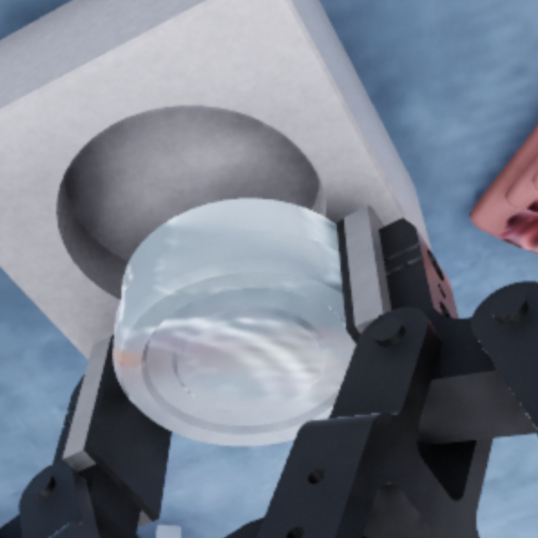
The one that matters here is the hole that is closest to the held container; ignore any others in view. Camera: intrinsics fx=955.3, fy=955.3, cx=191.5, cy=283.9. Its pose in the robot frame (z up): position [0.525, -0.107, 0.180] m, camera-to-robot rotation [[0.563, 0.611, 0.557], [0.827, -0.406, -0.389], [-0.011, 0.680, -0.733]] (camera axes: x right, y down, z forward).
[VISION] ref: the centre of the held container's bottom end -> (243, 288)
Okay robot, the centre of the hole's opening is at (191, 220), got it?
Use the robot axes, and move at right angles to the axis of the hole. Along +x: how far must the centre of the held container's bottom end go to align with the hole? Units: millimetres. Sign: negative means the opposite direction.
-19.8
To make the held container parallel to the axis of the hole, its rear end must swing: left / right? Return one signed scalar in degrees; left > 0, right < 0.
1
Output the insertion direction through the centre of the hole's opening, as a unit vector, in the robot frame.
[0.00, 0.00, -1.00]
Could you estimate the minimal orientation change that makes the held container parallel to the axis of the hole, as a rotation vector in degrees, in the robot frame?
[1, -1, 0]
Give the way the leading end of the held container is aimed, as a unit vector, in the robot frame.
[-0.02, -0.02, -1.00]
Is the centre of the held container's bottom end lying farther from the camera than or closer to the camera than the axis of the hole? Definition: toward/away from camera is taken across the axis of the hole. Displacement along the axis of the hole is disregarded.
farther
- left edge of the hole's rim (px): (57, 222)
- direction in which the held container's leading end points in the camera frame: [-0.02, -0.69, 0.73]
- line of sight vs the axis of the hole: 39 deg
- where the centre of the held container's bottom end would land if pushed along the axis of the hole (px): (243, 281)
